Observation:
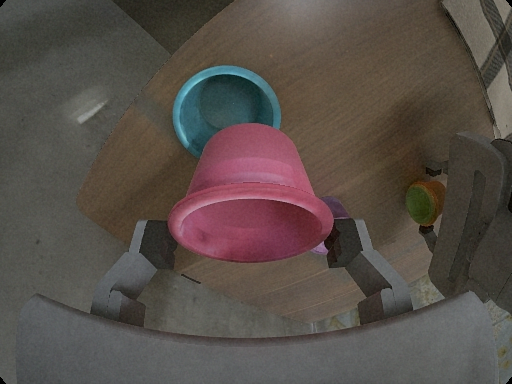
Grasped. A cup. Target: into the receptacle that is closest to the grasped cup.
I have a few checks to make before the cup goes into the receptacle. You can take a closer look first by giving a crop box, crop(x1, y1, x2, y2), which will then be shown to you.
crop(110, 30, 370, 290)
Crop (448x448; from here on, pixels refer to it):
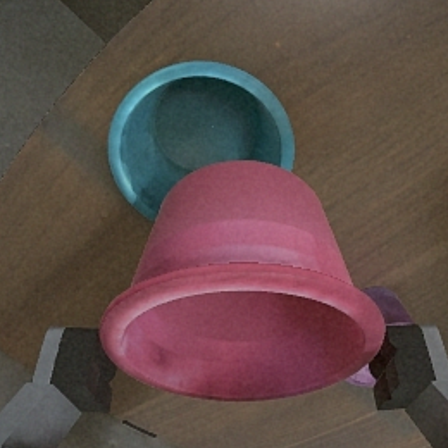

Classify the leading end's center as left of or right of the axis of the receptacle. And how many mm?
right, 17.0 mm

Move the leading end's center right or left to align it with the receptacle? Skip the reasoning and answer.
left

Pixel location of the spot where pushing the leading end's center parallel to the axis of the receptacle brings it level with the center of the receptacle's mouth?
[240, 176]

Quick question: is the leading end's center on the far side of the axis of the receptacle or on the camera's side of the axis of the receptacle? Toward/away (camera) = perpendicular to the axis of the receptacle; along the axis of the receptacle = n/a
far side

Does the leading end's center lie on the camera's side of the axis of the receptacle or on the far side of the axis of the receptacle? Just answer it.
far side

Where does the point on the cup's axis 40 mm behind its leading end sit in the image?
[242, 338]

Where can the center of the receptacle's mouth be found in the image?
[198, 156]

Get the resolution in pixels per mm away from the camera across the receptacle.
2.3

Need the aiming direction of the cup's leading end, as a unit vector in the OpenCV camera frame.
[-0.02, -0.81, 0.59]

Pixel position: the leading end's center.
[241, 225]

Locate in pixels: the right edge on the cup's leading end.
[320, 231]

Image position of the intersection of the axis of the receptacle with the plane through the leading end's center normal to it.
[188, 201]

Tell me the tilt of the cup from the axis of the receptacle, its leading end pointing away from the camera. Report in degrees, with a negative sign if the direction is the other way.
-13.1

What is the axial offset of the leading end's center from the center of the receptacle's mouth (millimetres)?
36.6 mm

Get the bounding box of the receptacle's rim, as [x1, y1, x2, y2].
[119, 76, 280, 225]
